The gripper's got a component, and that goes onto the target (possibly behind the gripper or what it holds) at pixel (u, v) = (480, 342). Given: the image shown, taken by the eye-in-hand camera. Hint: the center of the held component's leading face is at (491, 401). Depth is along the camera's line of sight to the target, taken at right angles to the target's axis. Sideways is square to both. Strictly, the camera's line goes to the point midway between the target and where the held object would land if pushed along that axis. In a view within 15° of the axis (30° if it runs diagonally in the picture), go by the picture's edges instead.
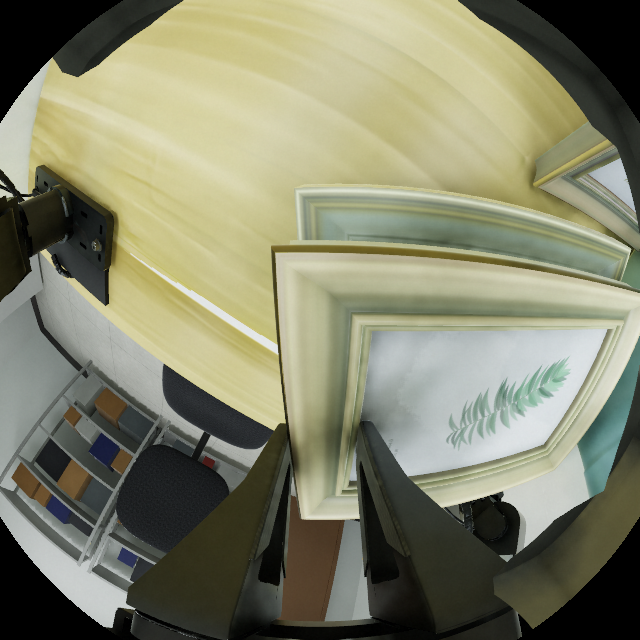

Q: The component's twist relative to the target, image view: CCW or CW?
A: CW

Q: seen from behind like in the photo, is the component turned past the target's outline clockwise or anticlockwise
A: clockwise

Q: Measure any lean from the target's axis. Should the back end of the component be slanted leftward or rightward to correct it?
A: It should be slanted leftward.

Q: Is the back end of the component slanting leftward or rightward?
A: It slants rightward.

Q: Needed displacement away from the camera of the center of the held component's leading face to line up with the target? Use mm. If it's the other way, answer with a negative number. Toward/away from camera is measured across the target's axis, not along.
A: -13.3

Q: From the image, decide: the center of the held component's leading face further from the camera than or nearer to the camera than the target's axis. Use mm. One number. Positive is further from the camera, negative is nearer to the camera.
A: +13.3

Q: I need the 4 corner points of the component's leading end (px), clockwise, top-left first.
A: (290, 240), (625, 283), (542, 449), (304, 487)

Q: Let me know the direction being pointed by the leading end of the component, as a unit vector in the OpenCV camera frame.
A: [0.01, -0.44, 0.90]

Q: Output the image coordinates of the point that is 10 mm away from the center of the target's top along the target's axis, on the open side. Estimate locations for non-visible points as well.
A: (486, 354)

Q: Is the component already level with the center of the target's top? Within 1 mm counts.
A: No

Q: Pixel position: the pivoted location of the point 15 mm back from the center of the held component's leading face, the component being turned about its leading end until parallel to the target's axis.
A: (499, 426)

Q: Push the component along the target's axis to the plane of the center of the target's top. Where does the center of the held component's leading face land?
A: (477, 361)
